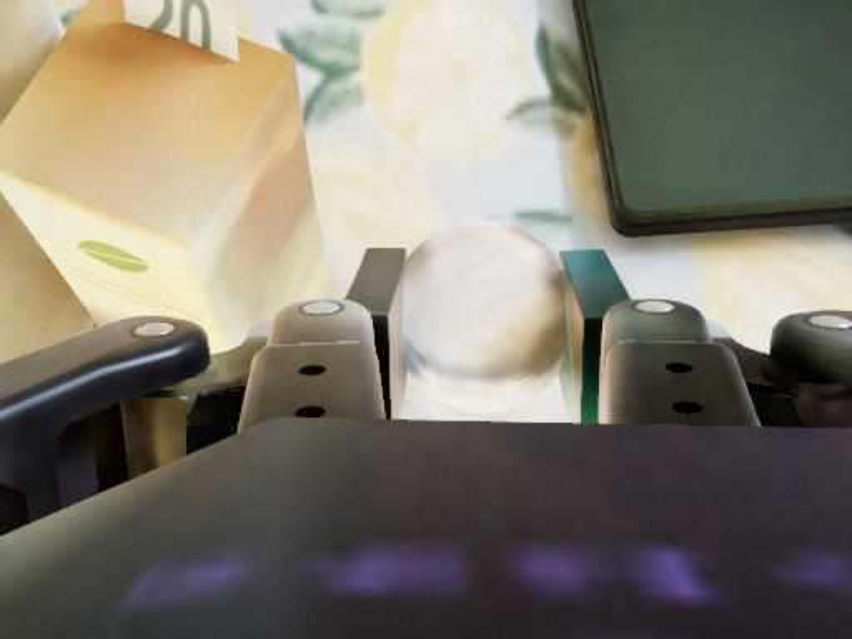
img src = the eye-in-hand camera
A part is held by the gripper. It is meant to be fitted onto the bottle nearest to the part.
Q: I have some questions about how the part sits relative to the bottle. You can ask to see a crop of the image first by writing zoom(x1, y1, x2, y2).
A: zoom(300, 200, 600, 500)
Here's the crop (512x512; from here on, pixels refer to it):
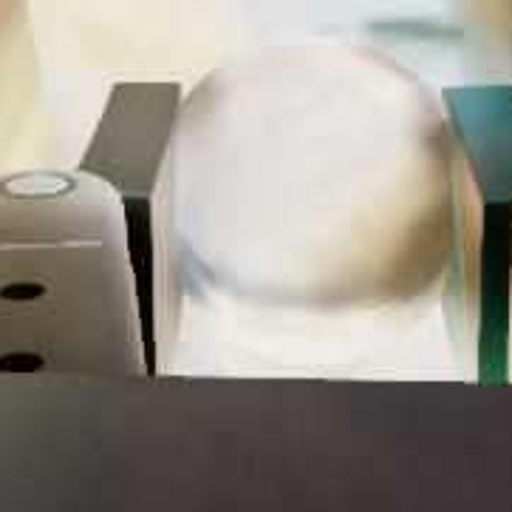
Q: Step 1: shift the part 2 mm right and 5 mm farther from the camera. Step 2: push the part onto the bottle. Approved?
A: No. That move goes the wrong way. Tilt the part's rear end 2° right and 5° farther from the camera, pivoting on its lower end. Move the part 2 mm right and 5 mm closer to the camera. Then slide it straight on.
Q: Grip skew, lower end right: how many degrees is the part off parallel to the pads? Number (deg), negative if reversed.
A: 0
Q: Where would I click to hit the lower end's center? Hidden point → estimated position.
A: (311, 227)
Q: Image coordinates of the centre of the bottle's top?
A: (325, 288)
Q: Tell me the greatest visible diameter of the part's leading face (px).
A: 290 px
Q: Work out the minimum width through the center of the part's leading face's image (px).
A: 271 px
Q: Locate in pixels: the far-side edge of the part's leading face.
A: (334, 95)
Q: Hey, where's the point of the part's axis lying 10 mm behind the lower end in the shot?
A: (312, 190)
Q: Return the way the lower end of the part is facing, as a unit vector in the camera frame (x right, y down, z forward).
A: [0.04, 0.36, 0.93]
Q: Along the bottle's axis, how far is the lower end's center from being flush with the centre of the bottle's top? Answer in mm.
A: 3 mm
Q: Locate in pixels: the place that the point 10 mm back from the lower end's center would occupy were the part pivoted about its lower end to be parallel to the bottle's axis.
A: (318, 182)
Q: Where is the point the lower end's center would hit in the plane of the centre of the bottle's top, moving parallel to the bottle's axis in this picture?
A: (309, 241)
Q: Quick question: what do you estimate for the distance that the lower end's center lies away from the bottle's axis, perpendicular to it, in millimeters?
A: 5 mm
